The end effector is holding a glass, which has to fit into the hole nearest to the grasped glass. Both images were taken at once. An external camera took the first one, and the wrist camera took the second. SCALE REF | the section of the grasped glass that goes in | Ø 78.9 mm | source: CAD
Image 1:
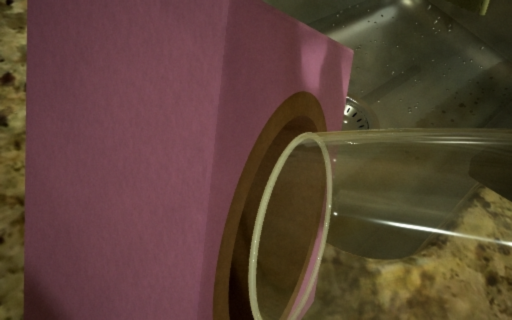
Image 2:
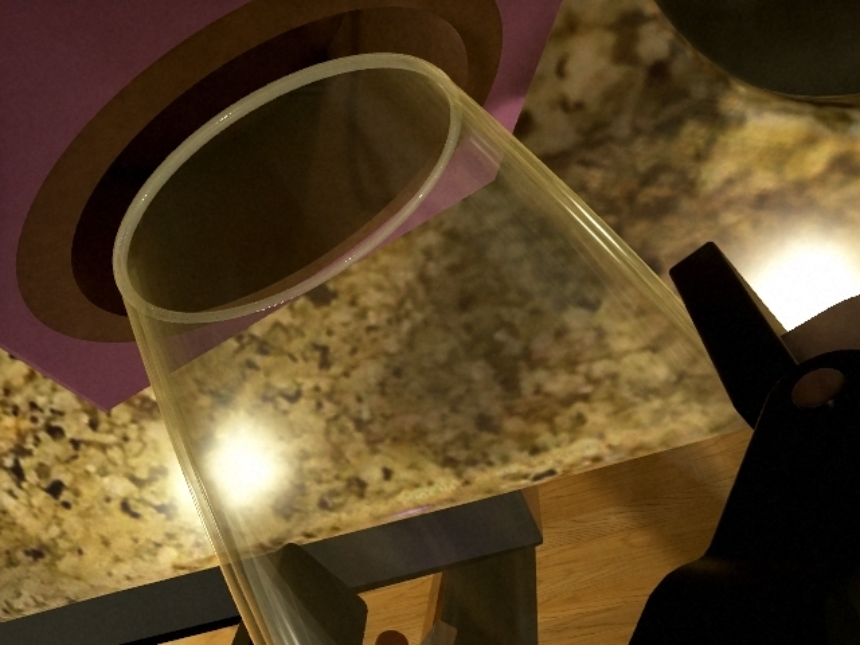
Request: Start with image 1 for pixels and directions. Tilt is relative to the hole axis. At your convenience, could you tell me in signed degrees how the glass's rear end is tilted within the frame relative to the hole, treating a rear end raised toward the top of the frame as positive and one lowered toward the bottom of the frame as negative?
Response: +2°
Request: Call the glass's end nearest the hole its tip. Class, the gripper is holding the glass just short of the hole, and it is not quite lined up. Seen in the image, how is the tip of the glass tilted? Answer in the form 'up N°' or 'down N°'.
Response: down 2°
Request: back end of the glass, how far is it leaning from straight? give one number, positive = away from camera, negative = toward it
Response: -3°
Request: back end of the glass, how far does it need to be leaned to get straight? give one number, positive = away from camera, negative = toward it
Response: +3°
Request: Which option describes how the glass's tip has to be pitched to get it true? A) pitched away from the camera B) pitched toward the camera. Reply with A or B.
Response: B
